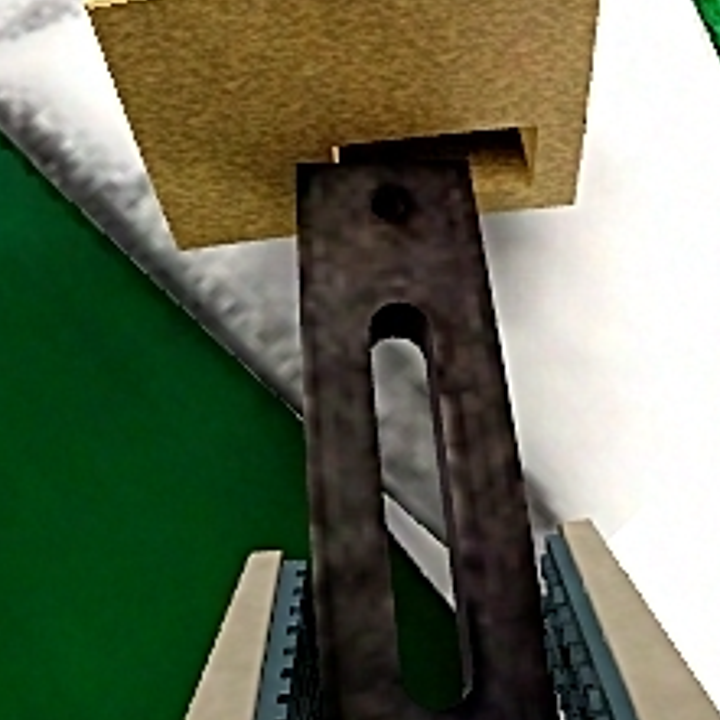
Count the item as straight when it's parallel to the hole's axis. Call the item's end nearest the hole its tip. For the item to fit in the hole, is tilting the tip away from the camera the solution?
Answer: Yes
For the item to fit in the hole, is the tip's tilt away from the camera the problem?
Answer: No
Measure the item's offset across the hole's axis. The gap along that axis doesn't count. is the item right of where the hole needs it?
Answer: no
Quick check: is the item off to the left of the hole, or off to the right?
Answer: It's off to the left.
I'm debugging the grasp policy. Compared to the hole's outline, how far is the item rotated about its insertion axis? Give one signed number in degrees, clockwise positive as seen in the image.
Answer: 6.8°
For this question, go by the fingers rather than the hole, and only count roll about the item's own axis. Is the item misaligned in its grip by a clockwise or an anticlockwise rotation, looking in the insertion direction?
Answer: Clockwise
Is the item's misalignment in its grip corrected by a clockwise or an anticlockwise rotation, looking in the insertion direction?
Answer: Anticlockwise
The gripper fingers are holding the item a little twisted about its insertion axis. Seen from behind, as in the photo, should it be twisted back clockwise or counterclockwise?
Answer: Counterclockwise
